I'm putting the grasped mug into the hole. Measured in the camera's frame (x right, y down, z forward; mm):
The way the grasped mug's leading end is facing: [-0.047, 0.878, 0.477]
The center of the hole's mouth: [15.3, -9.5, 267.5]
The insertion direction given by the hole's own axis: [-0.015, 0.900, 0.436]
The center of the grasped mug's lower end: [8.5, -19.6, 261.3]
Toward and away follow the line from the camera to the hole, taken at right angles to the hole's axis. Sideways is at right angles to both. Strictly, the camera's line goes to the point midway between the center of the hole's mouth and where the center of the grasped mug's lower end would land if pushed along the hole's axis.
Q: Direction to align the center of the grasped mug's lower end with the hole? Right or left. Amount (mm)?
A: 7 mm right
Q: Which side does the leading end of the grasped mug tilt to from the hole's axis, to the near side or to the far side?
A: Far side
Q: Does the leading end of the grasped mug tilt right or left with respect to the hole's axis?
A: Left
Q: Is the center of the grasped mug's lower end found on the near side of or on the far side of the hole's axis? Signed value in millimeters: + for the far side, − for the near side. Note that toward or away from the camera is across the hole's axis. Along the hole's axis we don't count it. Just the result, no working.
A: -2
